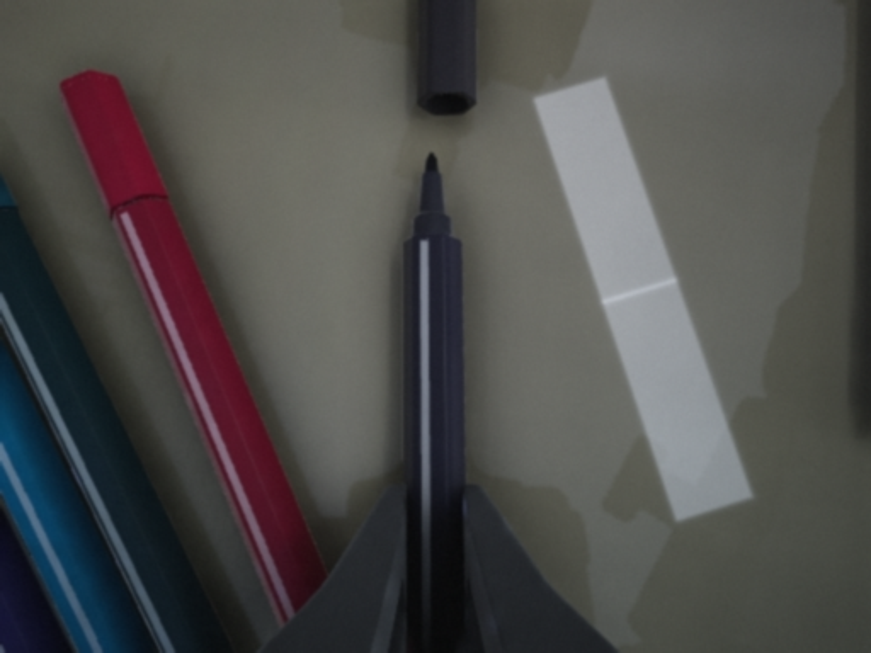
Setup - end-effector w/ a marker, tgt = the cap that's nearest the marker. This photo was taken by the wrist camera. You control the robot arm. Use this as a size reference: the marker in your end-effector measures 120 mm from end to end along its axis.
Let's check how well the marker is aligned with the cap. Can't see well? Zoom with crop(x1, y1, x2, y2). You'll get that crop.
crop(250, 0, 560, 310)
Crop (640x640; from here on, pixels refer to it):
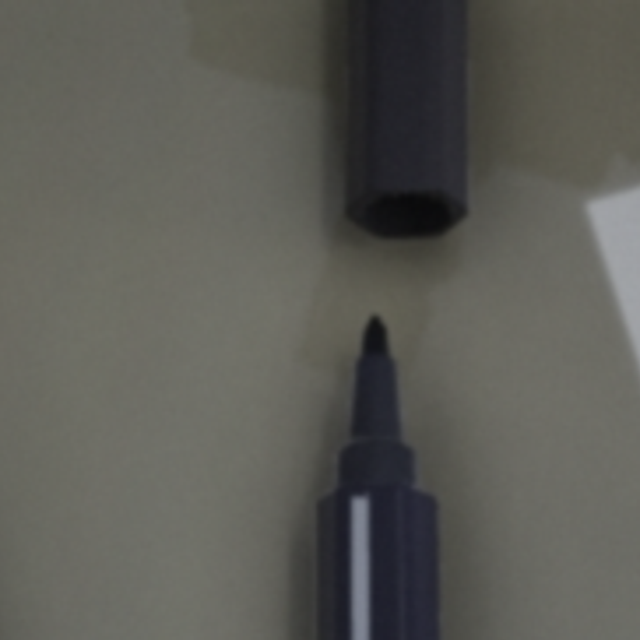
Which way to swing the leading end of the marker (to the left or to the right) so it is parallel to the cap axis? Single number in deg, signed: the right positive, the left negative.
+0.7
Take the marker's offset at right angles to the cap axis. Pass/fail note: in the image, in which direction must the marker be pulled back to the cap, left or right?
Right
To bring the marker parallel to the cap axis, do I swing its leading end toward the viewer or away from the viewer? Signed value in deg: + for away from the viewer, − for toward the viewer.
-3.5
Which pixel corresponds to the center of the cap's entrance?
[406, 215]
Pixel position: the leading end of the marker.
[375, 314]
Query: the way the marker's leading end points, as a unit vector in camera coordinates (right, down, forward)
[-0.01, -0.99, 0.16]
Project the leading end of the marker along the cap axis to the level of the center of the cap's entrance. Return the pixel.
[375, 214]
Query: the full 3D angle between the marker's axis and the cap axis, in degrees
3.5
